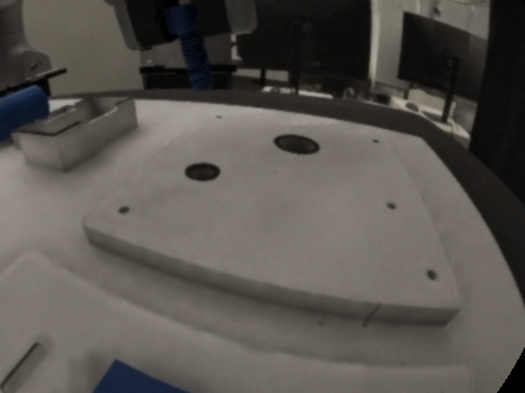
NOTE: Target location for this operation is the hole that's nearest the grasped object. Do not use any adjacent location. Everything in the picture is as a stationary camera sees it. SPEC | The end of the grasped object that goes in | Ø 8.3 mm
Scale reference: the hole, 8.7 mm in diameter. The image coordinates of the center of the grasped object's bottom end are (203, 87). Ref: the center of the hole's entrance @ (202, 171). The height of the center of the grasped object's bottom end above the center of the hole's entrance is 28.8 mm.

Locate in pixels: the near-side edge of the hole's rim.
(202, 177)

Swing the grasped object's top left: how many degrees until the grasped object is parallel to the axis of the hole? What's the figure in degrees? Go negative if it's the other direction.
-10

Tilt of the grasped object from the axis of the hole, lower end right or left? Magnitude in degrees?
10 degrees right

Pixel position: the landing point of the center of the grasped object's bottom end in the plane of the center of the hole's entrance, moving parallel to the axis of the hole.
(205, 161)

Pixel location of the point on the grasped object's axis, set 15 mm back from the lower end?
(193, 45)

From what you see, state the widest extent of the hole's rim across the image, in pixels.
24

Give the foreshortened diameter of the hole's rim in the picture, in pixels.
12

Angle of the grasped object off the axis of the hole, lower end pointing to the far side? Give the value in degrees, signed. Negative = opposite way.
6

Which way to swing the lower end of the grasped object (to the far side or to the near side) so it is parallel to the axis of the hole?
near side

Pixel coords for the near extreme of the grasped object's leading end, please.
(203, 90)

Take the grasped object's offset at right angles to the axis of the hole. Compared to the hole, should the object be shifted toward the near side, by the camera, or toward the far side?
Toward the near side, 7 mm.

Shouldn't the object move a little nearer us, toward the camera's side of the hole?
Yes

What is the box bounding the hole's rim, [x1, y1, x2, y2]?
[190, 165, 214, 177]
